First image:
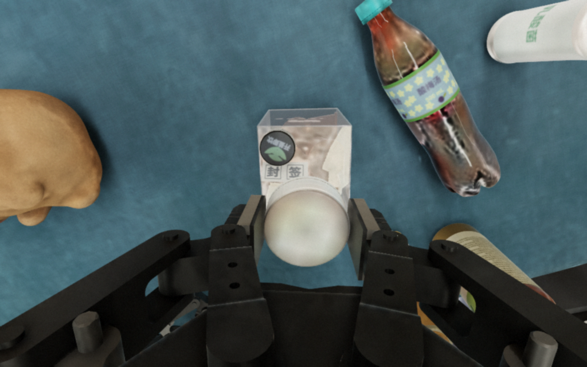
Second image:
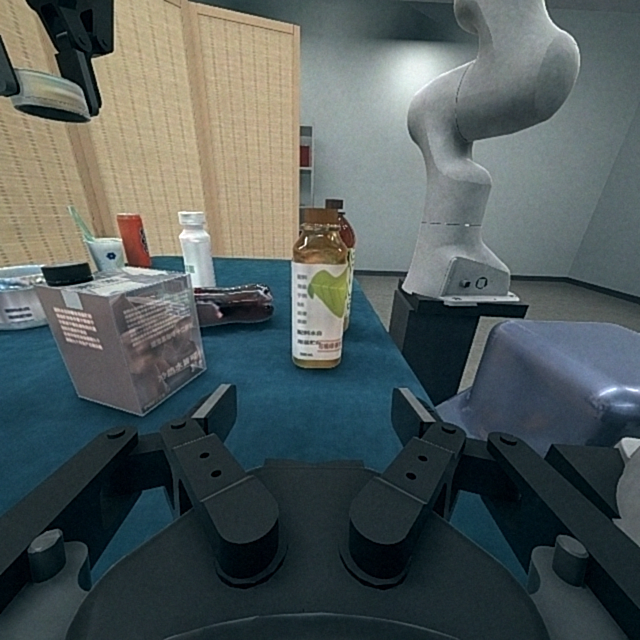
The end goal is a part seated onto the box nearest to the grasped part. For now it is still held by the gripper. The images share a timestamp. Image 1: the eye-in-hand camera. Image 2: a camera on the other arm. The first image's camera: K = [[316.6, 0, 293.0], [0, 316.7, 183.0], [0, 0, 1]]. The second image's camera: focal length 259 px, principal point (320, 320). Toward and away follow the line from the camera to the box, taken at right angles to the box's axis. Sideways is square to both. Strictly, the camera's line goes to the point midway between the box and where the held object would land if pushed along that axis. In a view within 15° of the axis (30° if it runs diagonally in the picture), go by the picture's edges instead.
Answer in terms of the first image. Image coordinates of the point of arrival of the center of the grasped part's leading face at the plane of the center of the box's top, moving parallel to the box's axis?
(302, 153)
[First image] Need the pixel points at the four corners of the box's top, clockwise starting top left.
(256, 125), (352, 123), (349, 212), (262, 214)
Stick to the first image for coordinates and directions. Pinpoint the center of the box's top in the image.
(305, 171)
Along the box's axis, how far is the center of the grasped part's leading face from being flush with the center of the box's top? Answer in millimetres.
119.6 mm
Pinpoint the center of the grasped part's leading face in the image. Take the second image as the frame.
(54, 114)
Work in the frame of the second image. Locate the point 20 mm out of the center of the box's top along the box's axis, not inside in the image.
(113, 255)
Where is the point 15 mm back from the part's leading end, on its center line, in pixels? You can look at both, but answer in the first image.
(306, 226)
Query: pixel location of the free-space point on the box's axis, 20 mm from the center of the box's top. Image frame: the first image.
(305, 179)
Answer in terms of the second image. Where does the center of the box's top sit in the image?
(119, 278)
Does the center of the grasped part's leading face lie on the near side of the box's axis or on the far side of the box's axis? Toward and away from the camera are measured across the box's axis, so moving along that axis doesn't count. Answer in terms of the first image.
near side
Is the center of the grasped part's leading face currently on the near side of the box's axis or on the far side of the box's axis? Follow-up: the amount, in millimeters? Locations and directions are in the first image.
near side, 16.7 mm
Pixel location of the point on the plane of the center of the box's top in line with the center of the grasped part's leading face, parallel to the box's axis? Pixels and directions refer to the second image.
(103, 276)
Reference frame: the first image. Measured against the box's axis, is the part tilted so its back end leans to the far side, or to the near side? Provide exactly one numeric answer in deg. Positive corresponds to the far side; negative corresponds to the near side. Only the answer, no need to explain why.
-1
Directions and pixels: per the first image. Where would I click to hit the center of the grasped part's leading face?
(305, 213)
